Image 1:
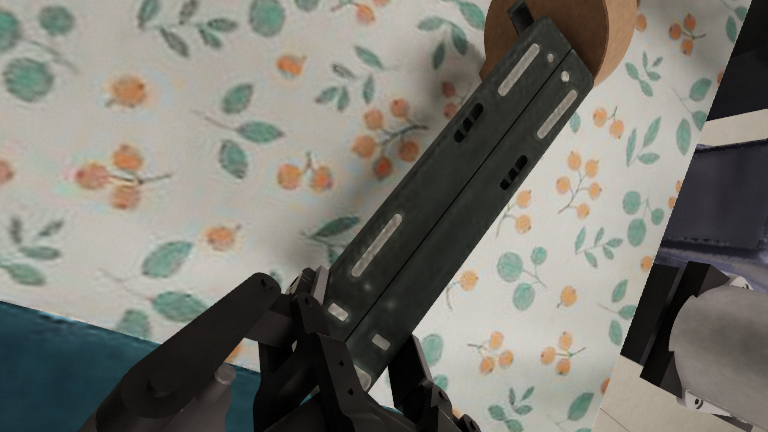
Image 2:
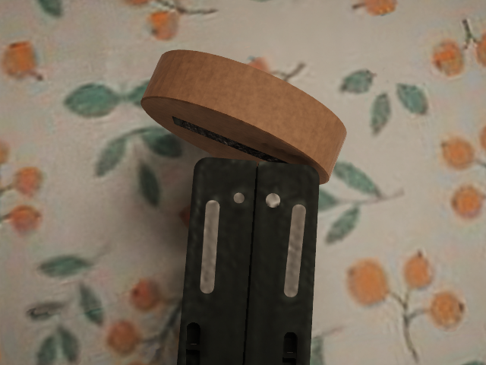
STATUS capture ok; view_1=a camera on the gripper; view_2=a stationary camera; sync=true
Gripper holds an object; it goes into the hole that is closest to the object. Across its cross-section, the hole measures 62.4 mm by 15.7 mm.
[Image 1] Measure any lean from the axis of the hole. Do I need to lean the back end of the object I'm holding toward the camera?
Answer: No.

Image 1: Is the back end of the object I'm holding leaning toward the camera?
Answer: Yes.

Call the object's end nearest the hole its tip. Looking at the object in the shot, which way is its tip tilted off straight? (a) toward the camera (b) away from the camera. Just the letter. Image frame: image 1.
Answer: b

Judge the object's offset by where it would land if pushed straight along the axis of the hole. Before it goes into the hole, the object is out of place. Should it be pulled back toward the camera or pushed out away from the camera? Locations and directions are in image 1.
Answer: Pushed out

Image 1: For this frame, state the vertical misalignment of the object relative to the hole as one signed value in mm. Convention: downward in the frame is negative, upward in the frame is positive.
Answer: -14.9 mm

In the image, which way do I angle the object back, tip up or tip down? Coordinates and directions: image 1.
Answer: Tip down

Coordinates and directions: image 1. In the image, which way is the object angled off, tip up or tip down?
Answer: Tip up
